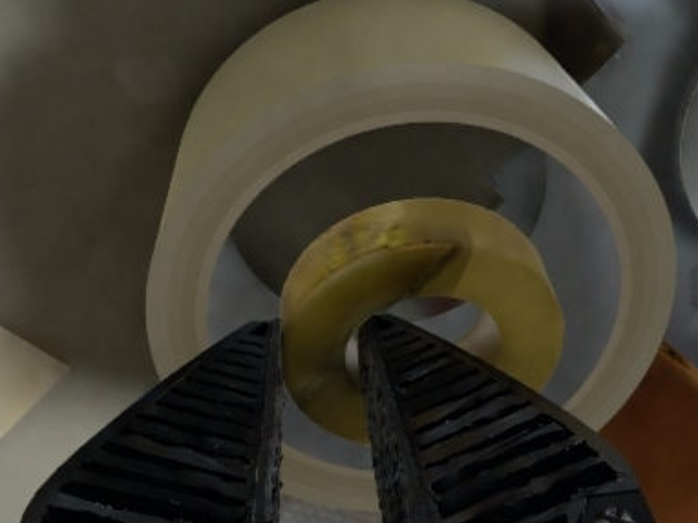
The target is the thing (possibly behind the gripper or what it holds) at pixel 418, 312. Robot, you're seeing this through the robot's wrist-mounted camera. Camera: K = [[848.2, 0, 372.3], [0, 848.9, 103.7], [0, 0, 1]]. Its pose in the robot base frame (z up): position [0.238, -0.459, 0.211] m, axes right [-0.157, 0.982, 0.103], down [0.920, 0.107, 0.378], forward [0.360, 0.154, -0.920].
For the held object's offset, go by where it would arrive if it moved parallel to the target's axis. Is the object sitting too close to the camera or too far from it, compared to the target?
Too close
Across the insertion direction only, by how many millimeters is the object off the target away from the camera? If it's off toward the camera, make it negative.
-4.9 mm
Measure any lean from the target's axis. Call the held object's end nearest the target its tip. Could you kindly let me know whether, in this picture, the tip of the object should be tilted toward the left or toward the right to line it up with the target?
The tip should be tilted toward the left.
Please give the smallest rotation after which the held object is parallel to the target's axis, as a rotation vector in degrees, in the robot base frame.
[1, -8, 0]
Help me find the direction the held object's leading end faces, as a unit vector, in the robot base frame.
[-0.14, -0.02, -0.99]
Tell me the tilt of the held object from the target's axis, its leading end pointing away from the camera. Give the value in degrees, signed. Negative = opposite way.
-8
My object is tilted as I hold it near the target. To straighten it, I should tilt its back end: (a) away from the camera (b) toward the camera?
b
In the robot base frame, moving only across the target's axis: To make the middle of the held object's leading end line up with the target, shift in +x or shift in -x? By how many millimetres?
+x, 4.4 mm
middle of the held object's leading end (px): (413, 304)
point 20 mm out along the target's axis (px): (437, 388)
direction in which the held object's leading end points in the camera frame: [-0.10, -0.51, 0.85]
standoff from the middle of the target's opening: 3.8 mm
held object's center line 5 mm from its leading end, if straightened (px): (418, 321)
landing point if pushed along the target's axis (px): (410, 291)
